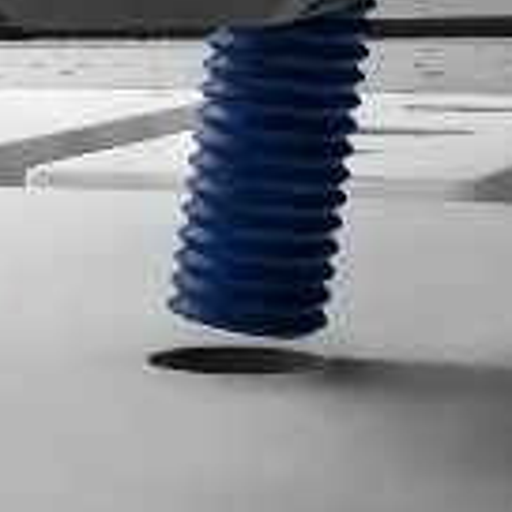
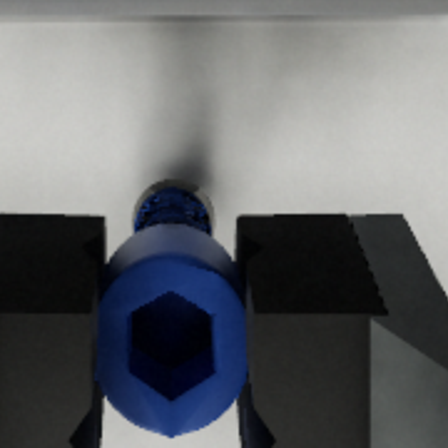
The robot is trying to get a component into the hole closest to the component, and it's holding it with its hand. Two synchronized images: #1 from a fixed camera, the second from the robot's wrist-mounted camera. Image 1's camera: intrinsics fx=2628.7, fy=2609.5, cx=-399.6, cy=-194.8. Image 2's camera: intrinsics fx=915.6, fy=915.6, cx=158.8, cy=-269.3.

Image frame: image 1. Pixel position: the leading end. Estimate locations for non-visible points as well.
(245, 318)
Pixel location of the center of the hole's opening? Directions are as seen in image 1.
(237, 358)
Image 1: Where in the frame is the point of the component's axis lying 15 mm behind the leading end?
(287, 39)
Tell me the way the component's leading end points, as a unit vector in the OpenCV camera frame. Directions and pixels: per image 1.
[-0.13, 0.99, 0.07]
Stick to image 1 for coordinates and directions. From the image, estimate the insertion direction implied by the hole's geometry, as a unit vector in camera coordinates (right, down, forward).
[0.03, 1.00, -0.04]
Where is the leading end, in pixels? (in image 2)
(172, 227)
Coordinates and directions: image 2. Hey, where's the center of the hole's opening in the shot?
(174, 221)
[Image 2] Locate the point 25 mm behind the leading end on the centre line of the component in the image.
(171, 325)
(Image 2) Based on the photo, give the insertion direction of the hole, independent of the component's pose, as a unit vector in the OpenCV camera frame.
[0.02, 0.01, 1.00]
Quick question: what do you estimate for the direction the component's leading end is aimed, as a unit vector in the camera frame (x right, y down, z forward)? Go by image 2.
[0.02, 0.21, 0.98]
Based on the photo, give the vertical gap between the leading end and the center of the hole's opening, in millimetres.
2.1 mm
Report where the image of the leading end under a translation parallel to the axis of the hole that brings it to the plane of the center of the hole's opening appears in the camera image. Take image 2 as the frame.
(172, 216)
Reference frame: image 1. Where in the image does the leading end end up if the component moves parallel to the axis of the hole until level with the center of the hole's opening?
(246, 358)
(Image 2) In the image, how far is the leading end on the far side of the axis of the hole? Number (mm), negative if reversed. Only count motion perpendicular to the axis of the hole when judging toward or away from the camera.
-0.4
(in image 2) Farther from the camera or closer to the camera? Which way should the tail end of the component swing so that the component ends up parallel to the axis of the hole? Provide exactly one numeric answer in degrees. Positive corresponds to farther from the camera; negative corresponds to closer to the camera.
11
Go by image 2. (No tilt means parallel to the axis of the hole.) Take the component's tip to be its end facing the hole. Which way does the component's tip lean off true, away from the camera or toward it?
Away
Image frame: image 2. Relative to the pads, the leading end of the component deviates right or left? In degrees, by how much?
right, 1°
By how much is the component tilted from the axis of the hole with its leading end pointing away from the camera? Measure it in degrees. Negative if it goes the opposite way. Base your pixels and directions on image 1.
4
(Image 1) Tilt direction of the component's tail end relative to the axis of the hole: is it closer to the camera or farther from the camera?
closer
